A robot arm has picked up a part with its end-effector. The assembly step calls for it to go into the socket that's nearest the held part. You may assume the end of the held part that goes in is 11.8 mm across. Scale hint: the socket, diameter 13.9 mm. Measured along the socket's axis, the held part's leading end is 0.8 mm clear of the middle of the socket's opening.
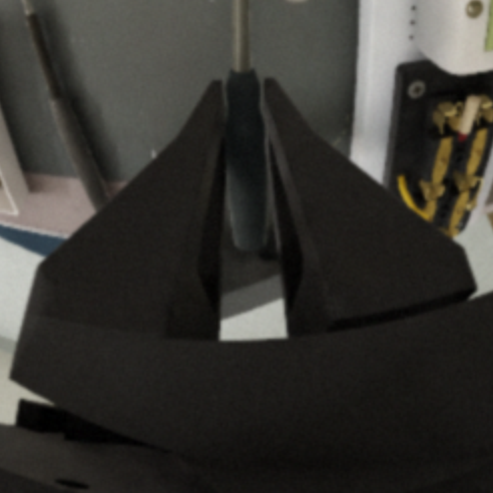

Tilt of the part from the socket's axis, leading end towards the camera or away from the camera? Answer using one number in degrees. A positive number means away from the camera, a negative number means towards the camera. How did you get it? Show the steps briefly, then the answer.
If it were straight, the part would be seen about 39° from end-on
It's seen about 47° from end-on
Its tail end leans 47 - 39 = 8° away from the camera, so its leading end points towards the camera
=> -8
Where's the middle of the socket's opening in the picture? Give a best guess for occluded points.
(271, 245)
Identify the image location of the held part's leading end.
(250, 244)
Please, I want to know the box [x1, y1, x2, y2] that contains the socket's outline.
[250, 230, 291, 260]
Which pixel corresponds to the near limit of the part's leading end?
(250, 254)
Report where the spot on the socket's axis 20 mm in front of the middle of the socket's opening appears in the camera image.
(271, 207)
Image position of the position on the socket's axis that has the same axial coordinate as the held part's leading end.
(271, 244)
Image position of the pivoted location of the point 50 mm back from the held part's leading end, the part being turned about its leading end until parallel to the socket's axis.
(246, 129)
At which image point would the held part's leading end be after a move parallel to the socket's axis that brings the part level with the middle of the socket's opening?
(250, 246)
